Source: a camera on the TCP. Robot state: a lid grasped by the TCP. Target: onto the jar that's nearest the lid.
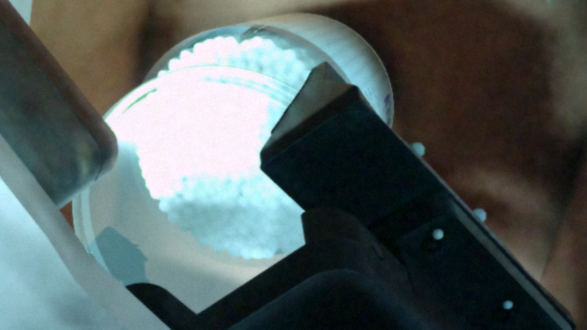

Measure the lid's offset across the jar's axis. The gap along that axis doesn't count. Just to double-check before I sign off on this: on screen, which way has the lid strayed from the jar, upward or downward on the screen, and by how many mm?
Downward, 9.7 mm

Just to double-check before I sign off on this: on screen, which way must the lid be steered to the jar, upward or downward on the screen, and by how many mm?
Upward, 9.7 mm

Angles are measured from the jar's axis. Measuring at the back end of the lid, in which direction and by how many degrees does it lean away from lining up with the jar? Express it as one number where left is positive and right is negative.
-3°

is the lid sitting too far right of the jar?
yes
